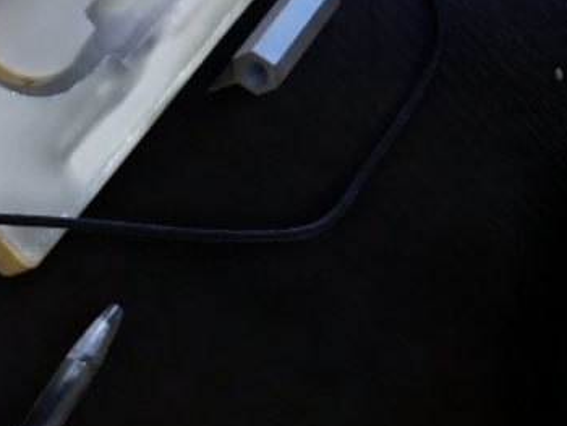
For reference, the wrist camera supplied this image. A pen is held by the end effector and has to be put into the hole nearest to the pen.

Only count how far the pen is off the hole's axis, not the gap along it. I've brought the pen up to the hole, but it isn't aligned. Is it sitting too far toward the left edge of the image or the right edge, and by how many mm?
The right edge, 9.4 mm
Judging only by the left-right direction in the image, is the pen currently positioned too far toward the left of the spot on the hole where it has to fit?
No
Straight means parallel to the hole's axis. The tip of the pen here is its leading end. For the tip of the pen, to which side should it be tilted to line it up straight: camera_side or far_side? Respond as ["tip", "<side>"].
["tip", "camera_side"]
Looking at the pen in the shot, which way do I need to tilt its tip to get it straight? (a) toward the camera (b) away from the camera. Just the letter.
a
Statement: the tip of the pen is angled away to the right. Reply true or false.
false
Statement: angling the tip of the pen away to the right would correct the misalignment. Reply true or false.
true
